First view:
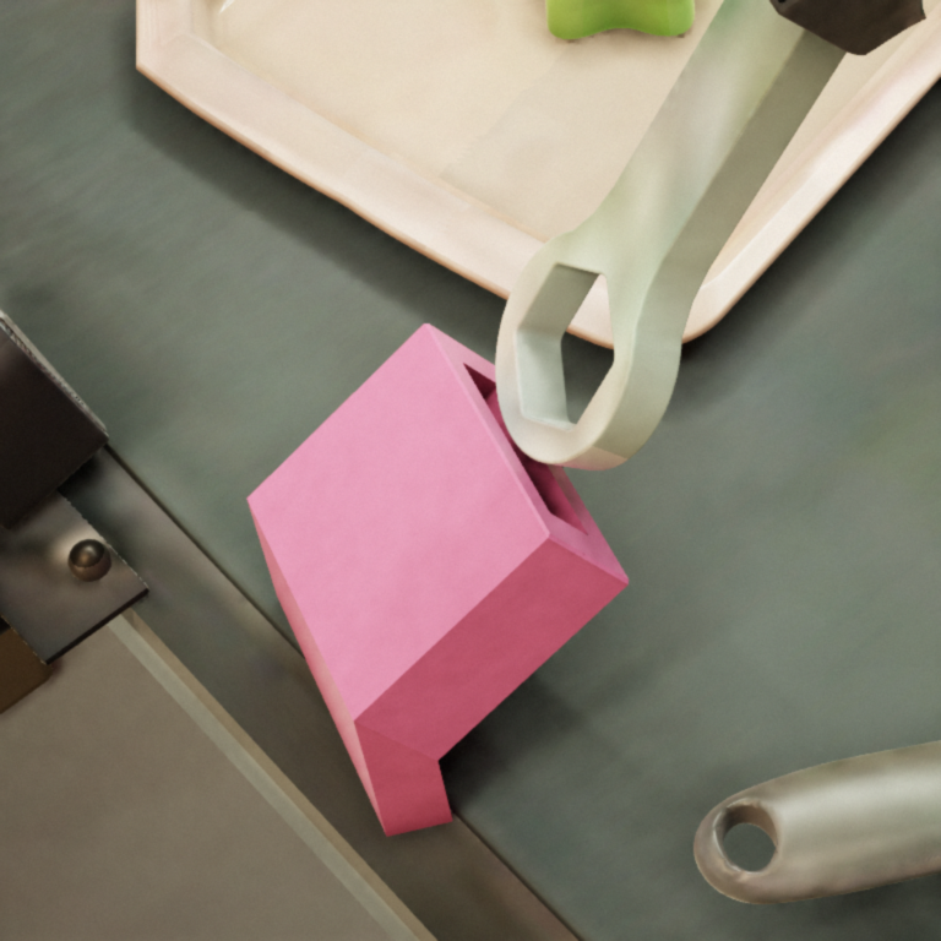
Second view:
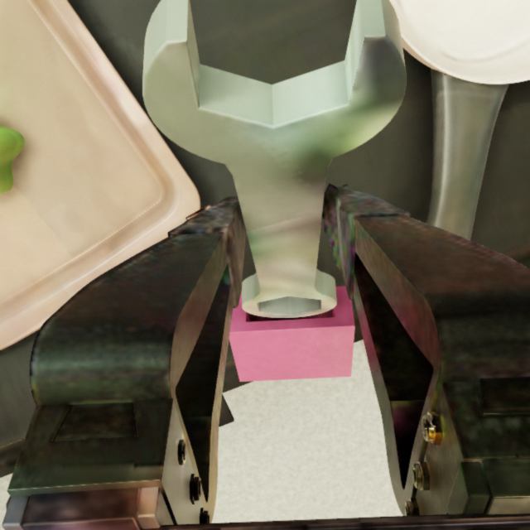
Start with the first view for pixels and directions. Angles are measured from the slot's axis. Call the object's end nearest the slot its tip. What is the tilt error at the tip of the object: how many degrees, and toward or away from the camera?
15° away from the camera
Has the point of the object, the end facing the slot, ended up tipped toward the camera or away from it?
Away from it
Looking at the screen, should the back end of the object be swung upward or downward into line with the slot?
downward
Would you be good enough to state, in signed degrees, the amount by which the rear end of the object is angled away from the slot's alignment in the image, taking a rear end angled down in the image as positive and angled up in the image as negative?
-13°
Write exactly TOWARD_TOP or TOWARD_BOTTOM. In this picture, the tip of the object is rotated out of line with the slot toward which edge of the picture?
TOWARD_BOTTOM
